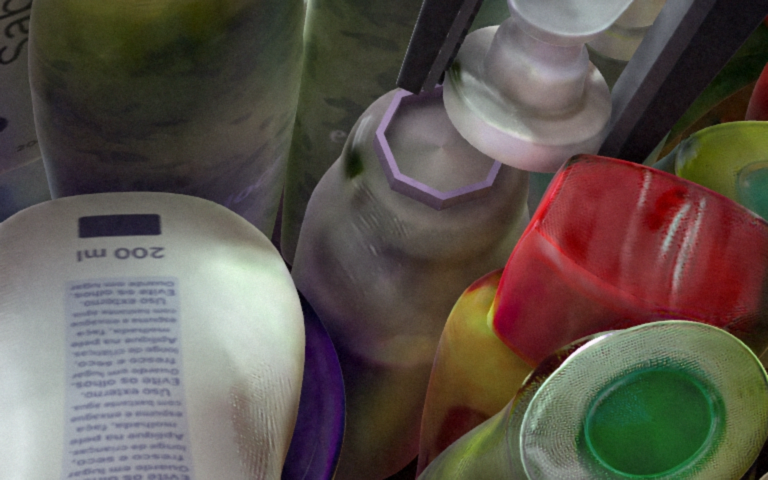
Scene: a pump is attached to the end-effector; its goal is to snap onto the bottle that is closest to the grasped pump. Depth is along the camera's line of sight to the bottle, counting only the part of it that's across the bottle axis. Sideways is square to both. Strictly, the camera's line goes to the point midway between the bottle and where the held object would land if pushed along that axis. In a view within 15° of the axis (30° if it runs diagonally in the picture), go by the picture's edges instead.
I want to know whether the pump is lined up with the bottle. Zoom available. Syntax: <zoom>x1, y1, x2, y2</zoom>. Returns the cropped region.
<zoom>320, 0, 710, 390</zoom>
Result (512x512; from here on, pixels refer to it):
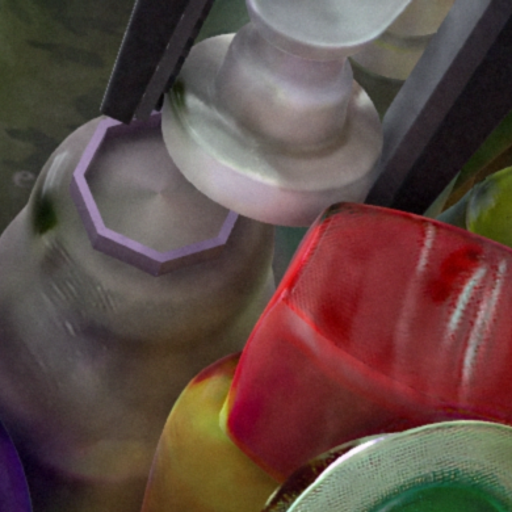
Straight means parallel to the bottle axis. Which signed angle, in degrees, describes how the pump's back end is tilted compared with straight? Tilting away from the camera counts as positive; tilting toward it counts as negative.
+20°
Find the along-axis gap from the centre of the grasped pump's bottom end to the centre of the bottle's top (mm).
23 mm
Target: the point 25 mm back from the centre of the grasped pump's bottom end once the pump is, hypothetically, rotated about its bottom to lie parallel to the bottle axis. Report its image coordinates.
(306, 59)
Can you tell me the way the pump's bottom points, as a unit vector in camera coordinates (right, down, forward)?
[-0.25, 0.67, 0.70]
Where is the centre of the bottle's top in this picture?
(161, 181)
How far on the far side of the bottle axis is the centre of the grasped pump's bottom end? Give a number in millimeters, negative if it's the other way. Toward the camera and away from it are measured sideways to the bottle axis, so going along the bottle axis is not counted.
-2
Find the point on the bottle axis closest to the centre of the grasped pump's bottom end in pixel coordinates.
(190, 104)
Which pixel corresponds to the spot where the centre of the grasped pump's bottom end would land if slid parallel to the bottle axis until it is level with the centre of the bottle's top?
(233, 223)
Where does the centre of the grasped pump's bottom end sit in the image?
(266, 149)
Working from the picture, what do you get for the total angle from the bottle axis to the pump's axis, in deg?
20°
